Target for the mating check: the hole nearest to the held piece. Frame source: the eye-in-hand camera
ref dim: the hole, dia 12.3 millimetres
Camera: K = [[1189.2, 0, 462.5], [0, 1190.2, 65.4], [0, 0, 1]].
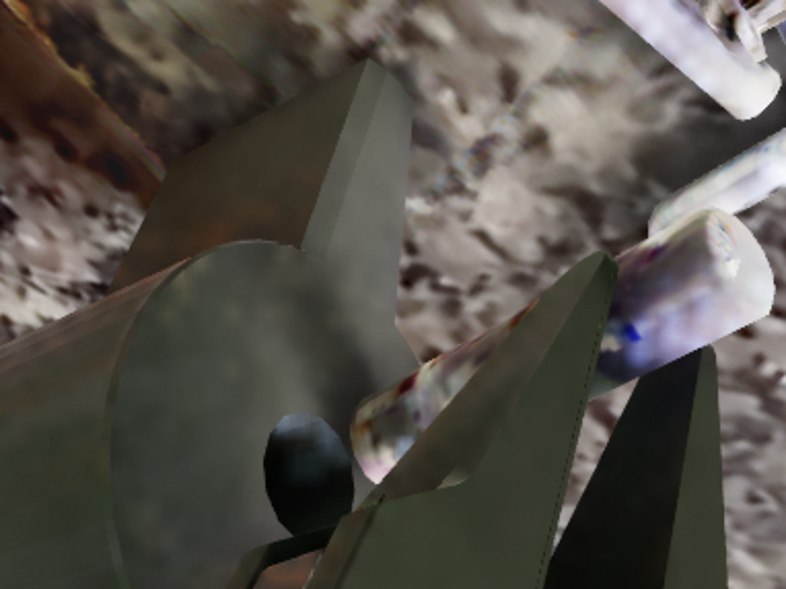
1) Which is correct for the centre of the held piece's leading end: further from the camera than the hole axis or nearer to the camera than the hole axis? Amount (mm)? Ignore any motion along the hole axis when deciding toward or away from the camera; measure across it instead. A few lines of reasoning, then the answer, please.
Leading end at x=383, y=445, hole at x=310, y=477
Gap along the axis ≈ 1.6 mm
Pushed straight in, it lands at x=371, y=449
Its miss has a component of 65.7 px further from the camera
Scale that way ≈ 6.74 px/mm
Offset = 65.7 / 6.74 = 9.7 mm
Answer: further, 9.7 mm
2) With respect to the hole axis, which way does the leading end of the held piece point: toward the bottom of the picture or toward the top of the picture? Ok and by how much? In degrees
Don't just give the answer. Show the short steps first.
Leading end at x=383, y=445
30 mm back along its center line: x=605, y=328
If it were straight, that would be at x=637, y=364
The difference has a component of 43.1 px toward the top of the picture
At about 11.71 px/mm, that's 43.1 / 11.71 = 3.7 mm
Its tail end leans asin(3.7 / 30) = 7° that way, so its leading end points toward the bottom of the picture
Answer: down, 7°
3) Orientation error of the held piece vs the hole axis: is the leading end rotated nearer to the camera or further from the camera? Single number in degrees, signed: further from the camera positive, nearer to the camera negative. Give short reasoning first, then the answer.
If it were straight, the held piece would be seen about 51° from end-on
It's seen about 46° from end-on
Its tail end leans 51 - 46 = 5° nearer to the camera, so its leading end points further from the camera
Answer: +5
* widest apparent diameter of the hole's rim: 135 px
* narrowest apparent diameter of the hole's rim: 87 px
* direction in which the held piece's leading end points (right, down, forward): [-0.69, 0.51, 0.52]
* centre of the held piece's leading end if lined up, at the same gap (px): x=323, y=473
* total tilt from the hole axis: 9°
